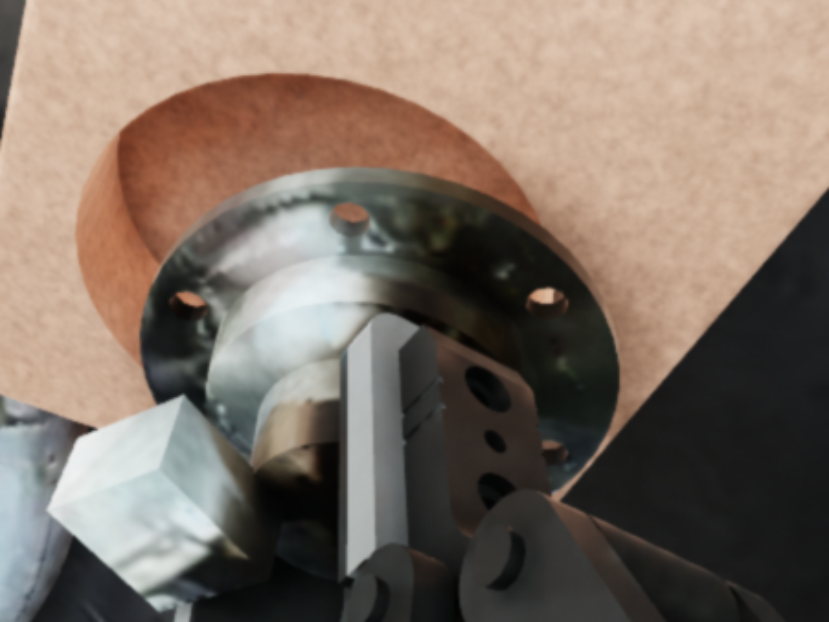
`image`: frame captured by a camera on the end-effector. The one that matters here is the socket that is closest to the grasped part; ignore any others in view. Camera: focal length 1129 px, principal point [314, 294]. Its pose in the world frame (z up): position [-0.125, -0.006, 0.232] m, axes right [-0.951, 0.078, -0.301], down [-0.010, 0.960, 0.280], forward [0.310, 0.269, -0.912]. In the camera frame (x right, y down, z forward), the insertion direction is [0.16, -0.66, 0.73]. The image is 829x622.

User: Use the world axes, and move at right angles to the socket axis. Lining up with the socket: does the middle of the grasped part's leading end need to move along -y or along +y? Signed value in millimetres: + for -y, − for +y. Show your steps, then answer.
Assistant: Move right ≈ -12.5 mm, along [-0.94, 0.27, -0.21]
Move to the far side ≈ -3.1 mm, along [0.33, 0.87, -0.37]
y: -12.5 × 0.27 + -3.1 × 0.87 = -6.1 mm
Final answer: +6.1
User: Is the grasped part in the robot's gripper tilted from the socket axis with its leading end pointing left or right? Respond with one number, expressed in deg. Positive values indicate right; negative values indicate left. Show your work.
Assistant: Leading end at [375, 362]
30 mm back along its center line: [350, 520]
If it were straight, that would be at [347, 524]
The difference has a component of 1.5 px right
At about 7.74 px/mm, that's 1.5 / 7.74 = 0.2 mm
Its back end leans asin(0.2 / 30) = 0° that way
Final answer: 0
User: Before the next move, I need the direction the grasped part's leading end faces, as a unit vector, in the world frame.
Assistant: [0.10, -0.39, -0.92]
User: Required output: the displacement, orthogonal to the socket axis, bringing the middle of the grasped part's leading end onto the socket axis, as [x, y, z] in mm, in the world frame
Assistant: [10.7, -6.1, 3.8]
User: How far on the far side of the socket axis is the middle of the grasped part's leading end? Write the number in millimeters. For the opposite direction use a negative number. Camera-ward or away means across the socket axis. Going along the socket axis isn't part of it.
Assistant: +3.1
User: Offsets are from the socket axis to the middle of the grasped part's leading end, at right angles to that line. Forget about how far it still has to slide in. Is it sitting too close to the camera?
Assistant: No
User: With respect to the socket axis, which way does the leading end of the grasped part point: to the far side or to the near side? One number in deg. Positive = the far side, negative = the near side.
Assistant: +2
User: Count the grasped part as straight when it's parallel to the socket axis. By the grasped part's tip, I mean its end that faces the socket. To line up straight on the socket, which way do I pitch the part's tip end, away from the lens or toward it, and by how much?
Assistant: Toward the lens, 2°
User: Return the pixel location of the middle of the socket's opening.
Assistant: [308, 284]
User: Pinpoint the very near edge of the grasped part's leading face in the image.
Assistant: [423, 170]
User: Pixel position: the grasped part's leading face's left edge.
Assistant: [147, 313]
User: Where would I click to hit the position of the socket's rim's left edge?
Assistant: [75, 234]
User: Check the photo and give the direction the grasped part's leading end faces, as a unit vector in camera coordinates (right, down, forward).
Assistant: [0.15, -0.63, 0.76]
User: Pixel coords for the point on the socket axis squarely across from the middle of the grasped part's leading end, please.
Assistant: [296, 329]
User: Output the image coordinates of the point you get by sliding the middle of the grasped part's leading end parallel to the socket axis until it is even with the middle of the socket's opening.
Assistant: [384, 315]
